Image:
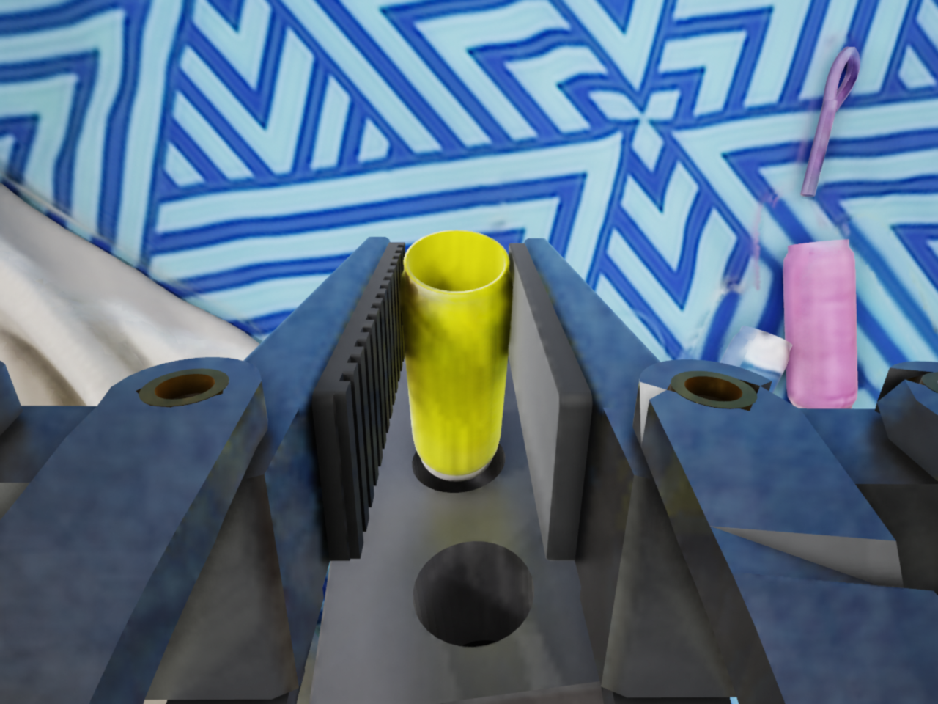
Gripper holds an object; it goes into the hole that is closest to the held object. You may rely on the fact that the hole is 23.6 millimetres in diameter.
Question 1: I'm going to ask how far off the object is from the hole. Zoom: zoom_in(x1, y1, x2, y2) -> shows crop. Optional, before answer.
zoom_in(150, 160, 670, 680)
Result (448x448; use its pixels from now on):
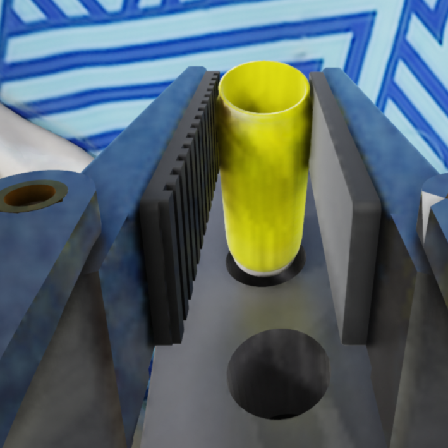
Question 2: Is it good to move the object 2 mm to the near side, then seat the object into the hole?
No. That move goes the wrong way. Swing the object's back end 3.6° left and 16.6° to the far side, pivoting on its leading end. Move the object 2 mm to the far side. Then slide it straight in.
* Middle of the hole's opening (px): (265, 257)
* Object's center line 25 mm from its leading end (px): (264, 191)
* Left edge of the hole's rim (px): (225, 262)
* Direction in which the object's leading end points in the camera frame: [-0.02, 0.69, 0.72]
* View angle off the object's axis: 34.1°
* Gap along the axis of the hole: 5 mm
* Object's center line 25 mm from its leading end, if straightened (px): (255, 173)
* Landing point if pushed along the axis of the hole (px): (265, 262)
